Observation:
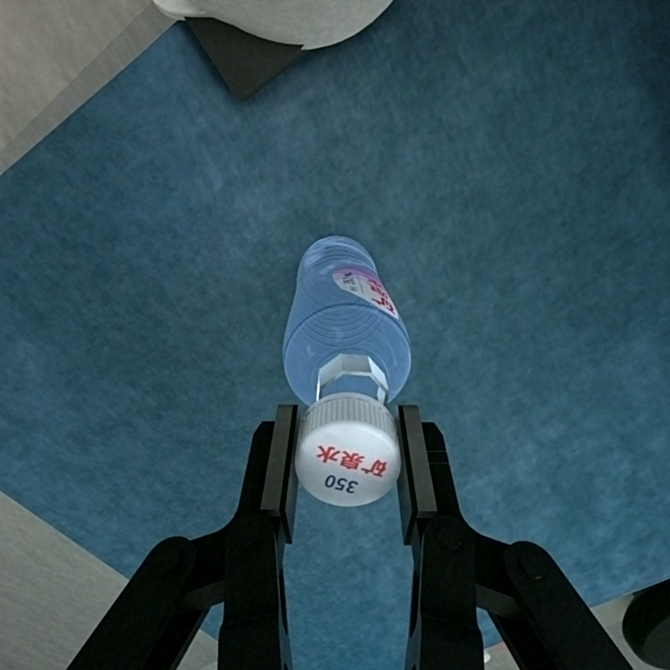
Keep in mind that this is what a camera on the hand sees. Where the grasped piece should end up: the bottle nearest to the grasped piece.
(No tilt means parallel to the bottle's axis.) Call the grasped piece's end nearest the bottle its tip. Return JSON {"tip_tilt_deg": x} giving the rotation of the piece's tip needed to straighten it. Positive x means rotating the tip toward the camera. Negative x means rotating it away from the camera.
{"tip_tilt_deg": 2}

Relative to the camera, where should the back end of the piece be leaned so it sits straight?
Away from the camera

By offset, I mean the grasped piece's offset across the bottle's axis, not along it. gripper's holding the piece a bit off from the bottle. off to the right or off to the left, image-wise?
to the left

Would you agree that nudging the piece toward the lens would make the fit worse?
No

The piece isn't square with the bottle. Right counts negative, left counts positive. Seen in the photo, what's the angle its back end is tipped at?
3°

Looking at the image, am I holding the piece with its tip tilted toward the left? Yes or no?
No

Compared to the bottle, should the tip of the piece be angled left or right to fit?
Left.
